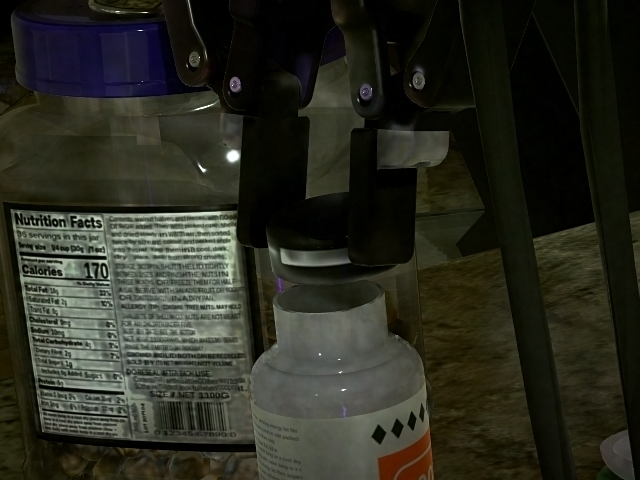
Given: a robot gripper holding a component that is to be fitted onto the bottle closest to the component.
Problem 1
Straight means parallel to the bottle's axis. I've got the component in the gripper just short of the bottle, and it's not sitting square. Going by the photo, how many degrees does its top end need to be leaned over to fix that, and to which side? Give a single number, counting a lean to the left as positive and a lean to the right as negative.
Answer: -2.8°
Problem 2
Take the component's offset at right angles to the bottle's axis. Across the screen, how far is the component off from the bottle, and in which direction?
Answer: 4.7 mm to the right
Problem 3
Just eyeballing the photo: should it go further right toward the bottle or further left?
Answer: It should go further left.
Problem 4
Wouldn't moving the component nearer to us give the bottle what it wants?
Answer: Yes
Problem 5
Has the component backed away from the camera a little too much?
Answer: Yes
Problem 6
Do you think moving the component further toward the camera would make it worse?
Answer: No
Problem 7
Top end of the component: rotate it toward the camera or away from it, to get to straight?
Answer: Away
